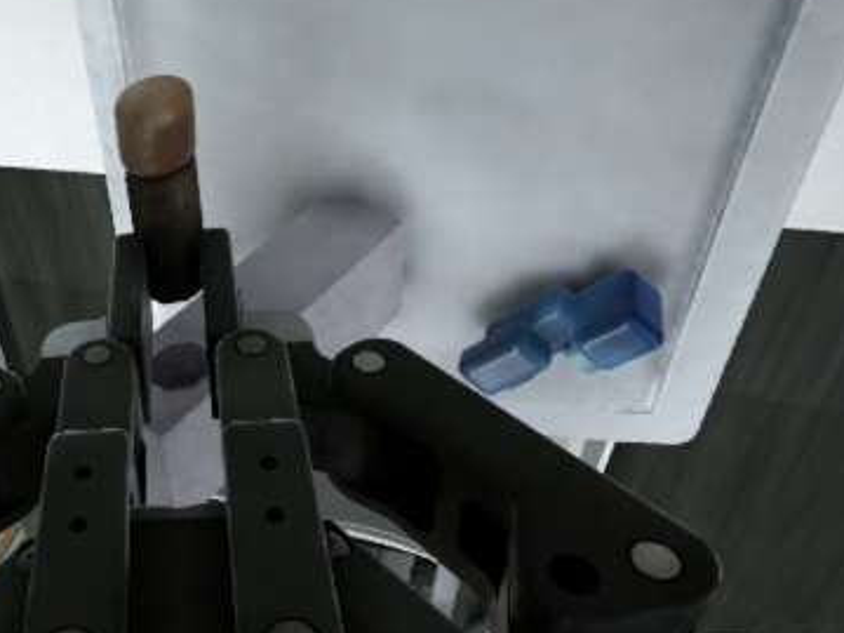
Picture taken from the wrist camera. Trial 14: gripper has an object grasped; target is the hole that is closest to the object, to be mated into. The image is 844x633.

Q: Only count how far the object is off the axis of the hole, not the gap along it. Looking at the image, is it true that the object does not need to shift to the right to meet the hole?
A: Yes

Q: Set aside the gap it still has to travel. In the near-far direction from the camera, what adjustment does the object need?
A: Move it nearer the camera.

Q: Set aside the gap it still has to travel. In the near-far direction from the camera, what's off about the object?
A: It's too far from the camera.

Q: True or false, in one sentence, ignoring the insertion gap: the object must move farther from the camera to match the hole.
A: False, it must not move farther from the camera.
